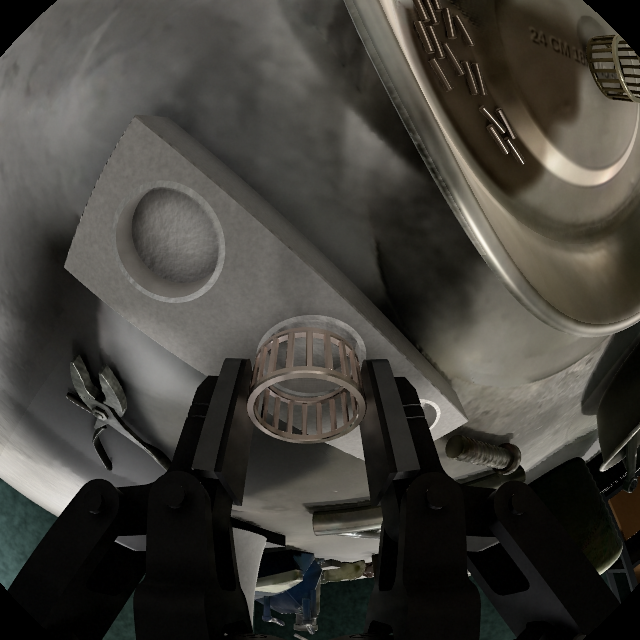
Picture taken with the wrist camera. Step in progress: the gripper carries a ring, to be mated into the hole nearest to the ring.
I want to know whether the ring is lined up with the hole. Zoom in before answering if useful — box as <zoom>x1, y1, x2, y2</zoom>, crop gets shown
<zoom>180, 250, 460, 530</zoom>
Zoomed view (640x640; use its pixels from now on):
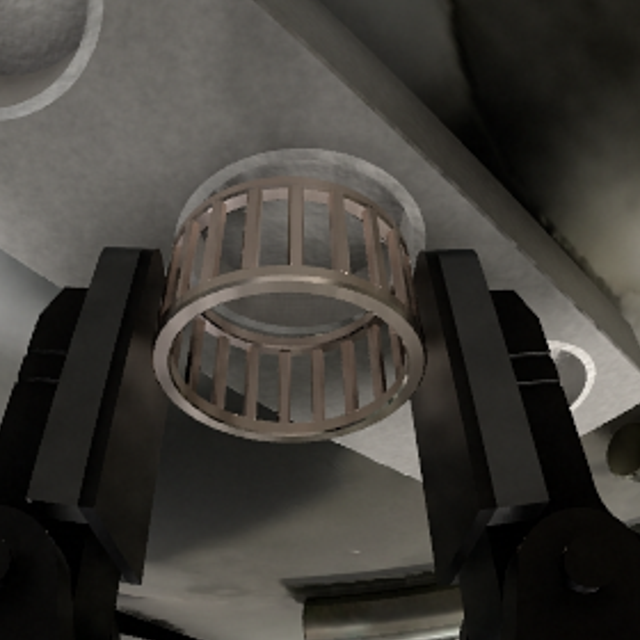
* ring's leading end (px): x=289, y=271
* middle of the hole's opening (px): x=300, y=253
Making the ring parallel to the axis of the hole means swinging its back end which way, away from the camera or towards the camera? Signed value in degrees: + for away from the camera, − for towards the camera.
0
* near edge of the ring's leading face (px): x=286, y=174
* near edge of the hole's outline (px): x=299, y=160
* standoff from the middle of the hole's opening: 14.9 mm
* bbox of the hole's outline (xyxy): [187, 160, 413, 326]
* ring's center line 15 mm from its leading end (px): x=288, y=355
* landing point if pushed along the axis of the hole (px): x=289, y=204
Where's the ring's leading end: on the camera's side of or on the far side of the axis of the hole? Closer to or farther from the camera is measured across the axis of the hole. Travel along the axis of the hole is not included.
camera's side
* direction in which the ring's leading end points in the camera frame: [-0.03, -0.57, 0.82]
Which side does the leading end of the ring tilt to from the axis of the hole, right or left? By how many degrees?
right, 1 degree
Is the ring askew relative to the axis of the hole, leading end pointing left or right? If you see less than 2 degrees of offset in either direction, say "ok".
ok
